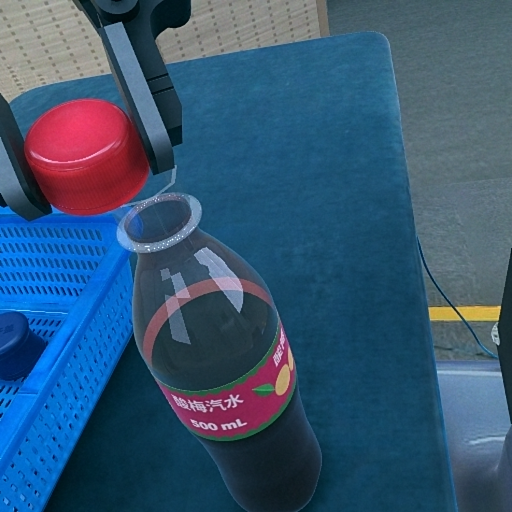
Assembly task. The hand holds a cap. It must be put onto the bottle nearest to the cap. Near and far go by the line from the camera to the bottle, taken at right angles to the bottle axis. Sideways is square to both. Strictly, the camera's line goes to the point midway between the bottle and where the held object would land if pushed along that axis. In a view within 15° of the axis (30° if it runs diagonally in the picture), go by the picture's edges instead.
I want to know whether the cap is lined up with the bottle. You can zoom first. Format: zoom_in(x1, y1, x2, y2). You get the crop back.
zoom_in(0, 70, 260, 330)
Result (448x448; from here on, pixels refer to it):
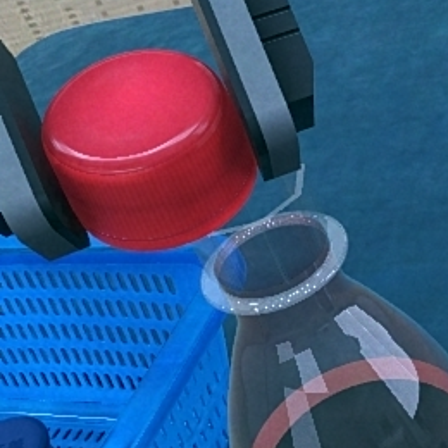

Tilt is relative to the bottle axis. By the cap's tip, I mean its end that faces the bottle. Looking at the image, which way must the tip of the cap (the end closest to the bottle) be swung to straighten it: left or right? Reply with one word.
right

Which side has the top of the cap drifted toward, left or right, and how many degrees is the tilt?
Right, 2°

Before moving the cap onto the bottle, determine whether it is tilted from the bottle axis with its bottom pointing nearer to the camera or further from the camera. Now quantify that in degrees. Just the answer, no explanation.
Further, 15°

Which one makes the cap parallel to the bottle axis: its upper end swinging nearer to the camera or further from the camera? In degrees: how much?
Further, 15°

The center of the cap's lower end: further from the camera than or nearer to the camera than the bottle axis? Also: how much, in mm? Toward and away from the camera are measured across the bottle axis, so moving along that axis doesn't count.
Nearer, 8 mm

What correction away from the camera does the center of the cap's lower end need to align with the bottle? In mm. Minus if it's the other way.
8
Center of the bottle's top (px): (242, 193)
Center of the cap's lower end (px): (167, 181)
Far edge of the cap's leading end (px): (142, 126)
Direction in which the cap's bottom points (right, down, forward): [0.07, 0.55, 0.83]
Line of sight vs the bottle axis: 60°
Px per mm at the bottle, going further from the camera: 2.6
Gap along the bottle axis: 13 mm
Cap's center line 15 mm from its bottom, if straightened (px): (127, 106)
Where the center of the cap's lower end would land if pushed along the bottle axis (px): (197, 237)
